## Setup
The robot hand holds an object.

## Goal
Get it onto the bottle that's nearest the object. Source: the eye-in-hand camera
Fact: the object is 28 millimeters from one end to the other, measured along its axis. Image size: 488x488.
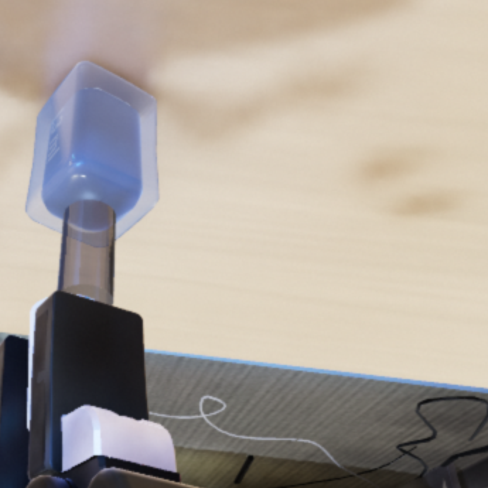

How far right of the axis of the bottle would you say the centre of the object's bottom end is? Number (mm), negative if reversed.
-3.7
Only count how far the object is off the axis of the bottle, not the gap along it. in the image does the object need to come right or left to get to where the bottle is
right
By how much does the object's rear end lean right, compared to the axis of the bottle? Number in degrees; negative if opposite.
3
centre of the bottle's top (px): [85, 300]
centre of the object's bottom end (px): [67, 314]
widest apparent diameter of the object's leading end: 76 px
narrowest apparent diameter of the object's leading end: 39 px
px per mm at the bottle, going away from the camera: 2.3
